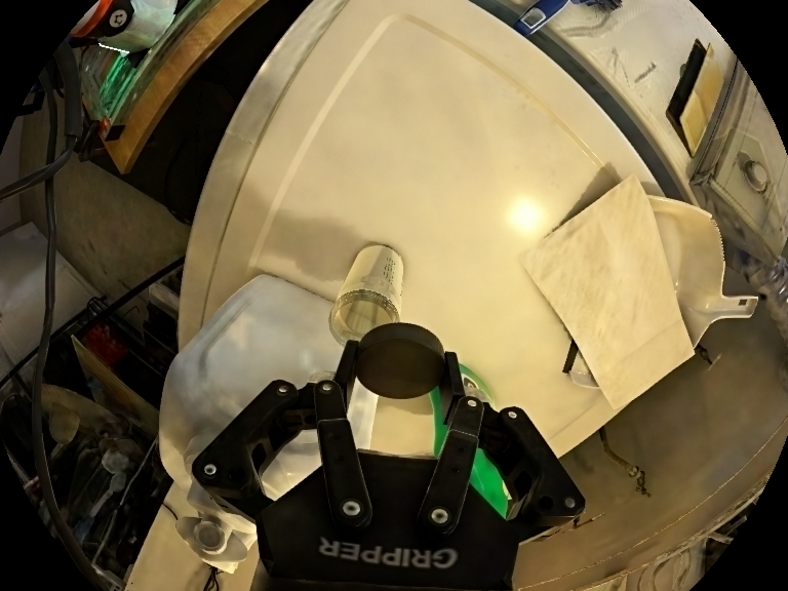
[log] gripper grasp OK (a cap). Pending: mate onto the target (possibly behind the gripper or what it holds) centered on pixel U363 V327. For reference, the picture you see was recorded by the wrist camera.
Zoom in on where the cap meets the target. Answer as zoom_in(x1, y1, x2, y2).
zoom_in(290, 220, 550, 480)
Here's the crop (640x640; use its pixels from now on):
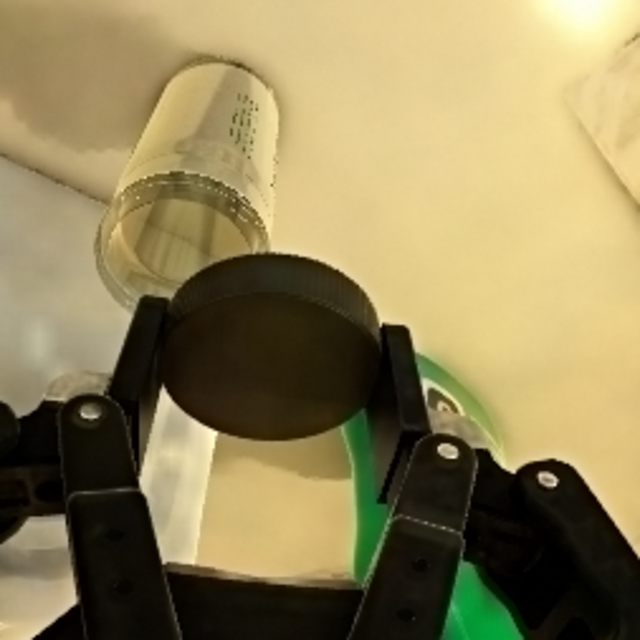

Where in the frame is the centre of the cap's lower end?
(271, 336)

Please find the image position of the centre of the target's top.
(179, 266)

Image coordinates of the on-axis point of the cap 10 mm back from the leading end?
(270, 366)

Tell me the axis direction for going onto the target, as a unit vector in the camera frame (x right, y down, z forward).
[0.05, -0.47, 0.88]

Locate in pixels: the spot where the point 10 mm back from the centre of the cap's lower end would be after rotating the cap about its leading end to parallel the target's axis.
(269, 364)

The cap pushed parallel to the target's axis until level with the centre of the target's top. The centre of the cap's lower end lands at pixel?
(273, 288)

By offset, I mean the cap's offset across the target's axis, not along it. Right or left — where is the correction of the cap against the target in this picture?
Left

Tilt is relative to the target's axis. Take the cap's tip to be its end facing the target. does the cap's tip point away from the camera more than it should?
no

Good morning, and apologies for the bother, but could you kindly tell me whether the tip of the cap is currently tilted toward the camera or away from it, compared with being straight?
Toward

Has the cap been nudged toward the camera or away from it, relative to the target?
Away from it

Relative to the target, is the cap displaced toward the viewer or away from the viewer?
Away from the viewer
